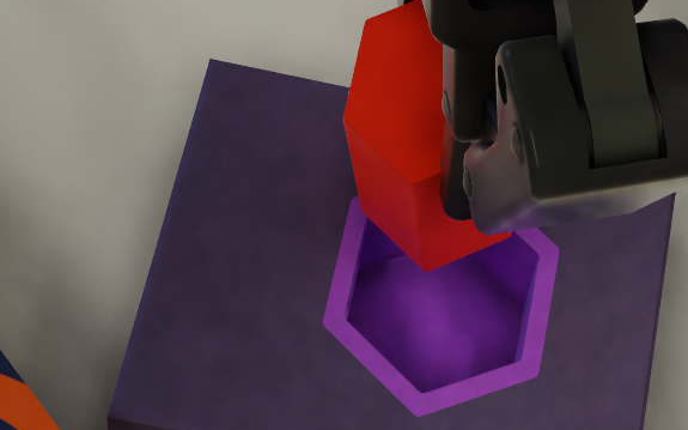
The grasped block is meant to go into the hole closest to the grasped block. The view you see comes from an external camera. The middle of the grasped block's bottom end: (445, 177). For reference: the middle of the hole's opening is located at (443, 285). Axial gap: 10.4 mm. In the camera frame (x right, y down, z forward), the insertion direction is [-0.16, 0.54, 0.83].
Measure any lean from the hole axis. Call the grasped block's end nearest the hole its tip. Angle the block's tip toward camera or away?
toward
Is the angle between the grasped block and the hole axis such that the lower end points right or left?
Right
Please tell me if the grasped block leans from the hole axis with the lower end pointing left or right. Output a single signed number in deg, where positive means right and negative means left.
8
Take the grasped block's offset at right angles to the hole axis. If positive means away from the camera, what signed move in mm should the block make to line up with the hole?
-18.1 mm
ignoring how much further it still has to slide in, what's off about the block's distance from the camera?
it's too far
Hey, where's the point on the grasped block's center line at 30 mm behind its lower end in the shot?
(436, 106)
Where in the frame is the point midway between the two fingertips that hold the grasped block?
(480, 102)
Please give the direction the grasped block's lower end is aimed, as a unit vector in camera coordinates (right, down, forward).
[-0.01, 0.47, 0.88]
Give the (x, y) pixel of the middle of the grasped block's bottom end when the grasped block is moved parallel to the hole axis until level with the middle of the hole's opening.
(439, 203)
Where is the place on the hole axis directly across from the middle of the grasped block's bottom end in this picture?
(449, 260)
